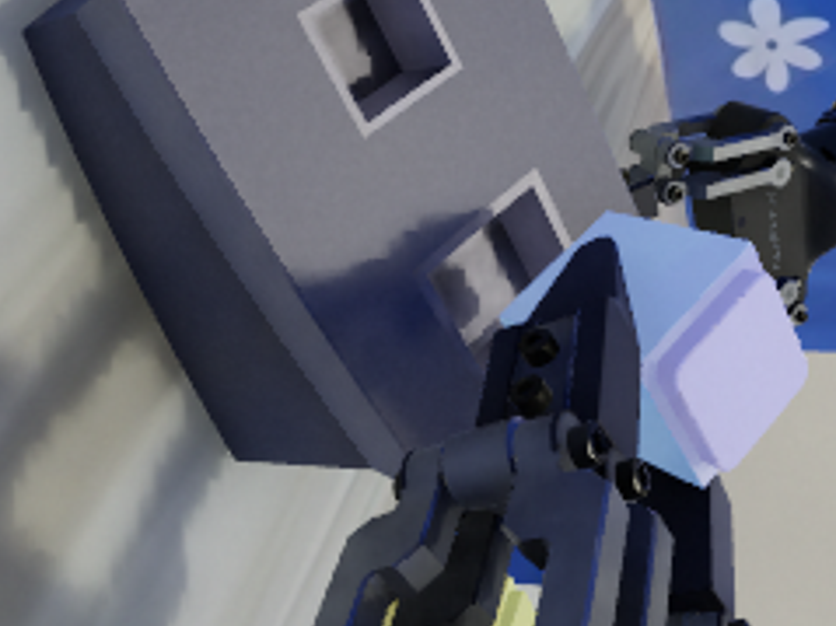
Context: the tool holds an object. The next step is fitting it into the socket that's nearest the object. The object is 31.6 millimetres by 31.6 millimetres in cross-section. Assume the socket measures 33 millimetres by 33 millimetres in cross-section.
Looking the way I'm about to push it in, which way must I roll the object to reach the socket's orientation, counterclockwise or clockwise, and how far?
Clockwise, 5°.
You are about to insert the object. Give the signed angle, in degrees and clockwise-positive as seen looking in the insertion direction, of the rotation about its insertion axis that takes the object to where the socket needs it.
+5°
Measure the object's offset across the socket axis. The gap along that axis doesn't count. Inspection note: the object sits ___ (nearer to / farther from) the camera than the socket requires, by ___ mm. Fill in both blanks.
Farther from, 1.9 mm
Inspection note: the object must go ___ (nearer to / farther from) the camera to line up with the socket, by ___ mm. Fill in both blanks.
Nearer to, 1.9 mm
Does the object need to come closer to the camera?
Yes.
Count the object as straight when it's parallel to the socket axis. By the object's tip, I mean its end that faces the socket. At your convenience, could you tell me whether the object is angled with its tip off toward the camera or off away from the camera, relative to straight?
Away
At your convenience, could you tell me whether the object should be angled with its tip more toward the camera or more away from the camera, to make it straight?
Toward
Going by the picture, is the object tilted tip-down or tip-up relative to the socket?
tip-up
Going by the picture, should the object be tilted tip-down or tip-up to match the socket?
tip-down
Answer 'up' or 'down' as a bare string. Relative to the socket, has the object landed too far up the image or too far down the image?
down
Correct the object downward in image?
No
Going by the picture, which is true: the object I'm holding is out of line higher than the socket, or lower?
lower
